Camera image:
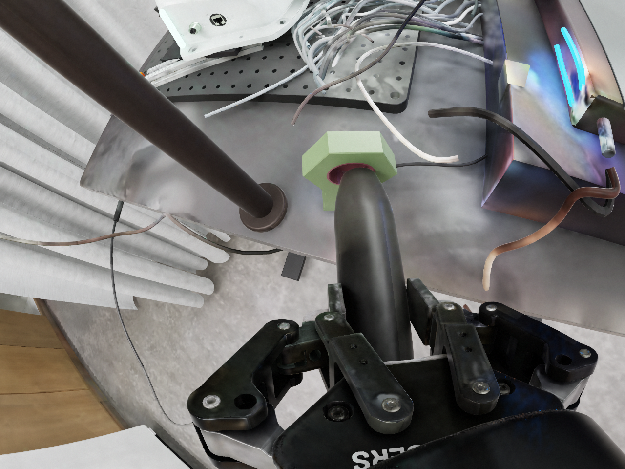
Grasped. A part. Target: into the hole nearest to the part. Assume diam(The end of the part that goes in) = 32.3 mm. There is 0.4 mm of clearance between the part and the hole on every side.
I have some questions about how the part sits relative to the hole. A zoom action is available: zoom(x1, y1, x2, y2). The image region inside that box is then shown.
zoom(240, 70, 520, 350)
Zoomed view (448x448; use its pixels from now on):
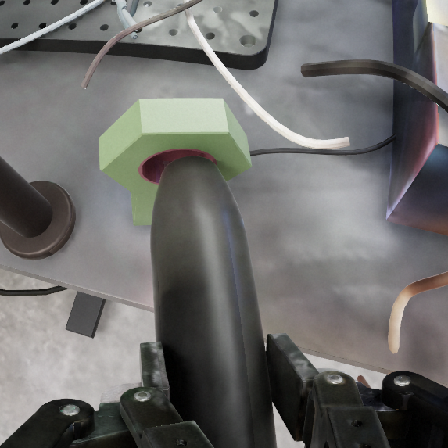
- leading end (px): (189, 172)
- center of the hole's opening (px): (177, 168)
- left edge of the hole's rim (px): (140, 172)
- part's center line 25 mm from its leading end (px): (195, 220)
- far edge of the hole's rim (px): (179, 184)
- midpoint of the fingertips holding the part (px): (212, 363)
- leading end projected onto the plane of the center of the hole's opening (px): (188, 164)
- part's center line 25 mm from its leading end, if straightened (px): (195, 226)
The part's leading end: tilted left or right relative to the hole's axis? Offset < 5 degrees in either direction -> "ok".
ok
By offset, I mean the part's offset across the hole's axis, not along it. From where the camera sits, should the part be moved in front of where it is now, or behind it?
behind
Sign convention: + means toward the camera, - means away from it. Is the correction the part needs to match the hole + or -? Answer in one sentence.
The correction is -.
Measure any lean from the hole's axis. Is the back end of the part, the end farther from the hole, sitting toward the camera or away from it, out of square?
Toward the camera
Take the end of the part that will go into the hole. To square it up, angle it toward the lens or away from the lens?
Toward the lens
